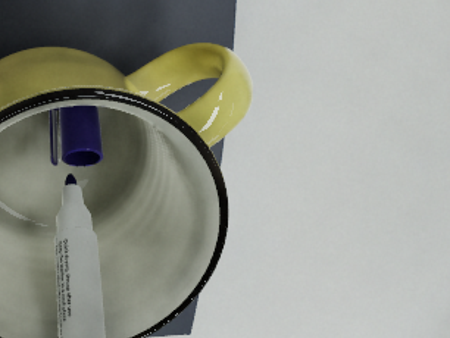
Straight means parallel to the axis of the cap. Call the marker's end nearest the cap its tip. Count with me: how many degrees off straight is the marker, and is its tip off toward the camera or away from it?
15 degrees, away from the camera.

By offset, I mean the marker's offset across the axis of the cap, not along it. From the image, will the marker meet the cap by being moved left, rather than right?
No

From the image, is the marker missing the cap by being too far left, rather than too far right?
Yes

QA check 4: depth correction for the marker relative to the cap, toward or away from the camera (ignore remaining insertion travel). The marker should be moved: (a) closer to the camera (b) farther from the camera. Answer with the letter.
a

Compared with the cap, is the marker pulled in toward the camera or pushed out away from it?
Pushed out

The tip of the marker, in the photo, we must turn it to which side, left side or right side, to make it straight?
right

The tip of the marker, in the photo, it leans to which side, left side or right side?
left
